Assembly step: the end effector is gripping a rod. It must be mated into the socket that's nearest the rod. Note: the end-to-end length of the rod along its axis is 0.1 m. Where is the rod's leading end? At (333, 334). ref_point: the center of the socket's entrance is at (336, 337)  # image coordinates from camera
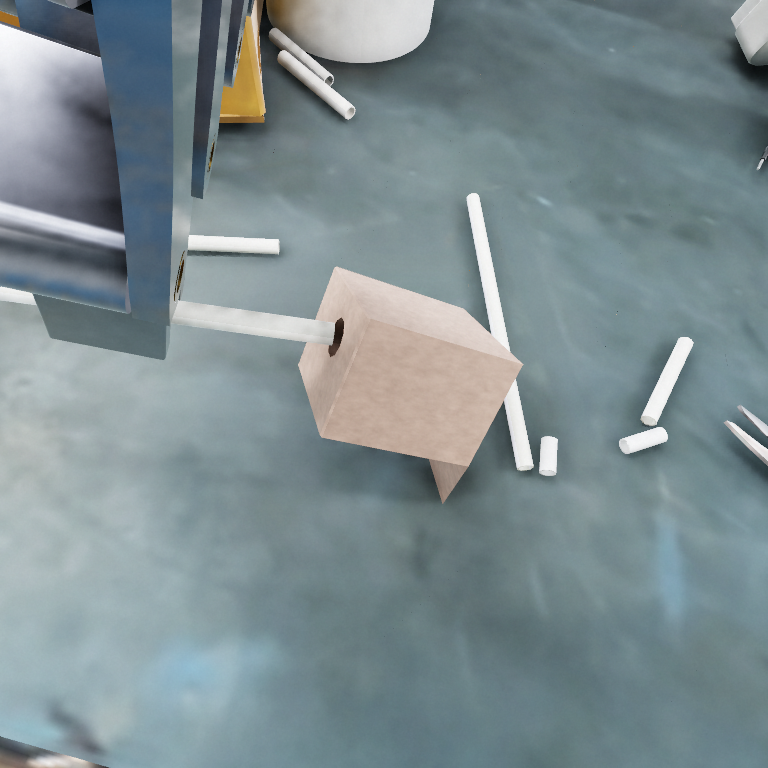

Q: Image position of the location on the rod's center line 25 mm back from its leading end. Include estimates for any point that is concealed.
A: (224, 318)
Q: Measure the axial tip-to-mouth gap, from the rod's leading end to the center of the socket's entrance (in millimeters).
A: 0.8
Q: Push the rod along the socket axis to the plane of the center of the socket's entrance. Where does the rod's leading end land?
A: (336, 335)
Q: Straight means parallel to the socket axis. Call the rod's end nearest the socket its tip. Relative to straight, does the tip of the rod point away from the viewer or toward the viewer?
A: toward
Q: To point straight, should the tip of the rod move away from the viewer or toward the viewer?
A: away
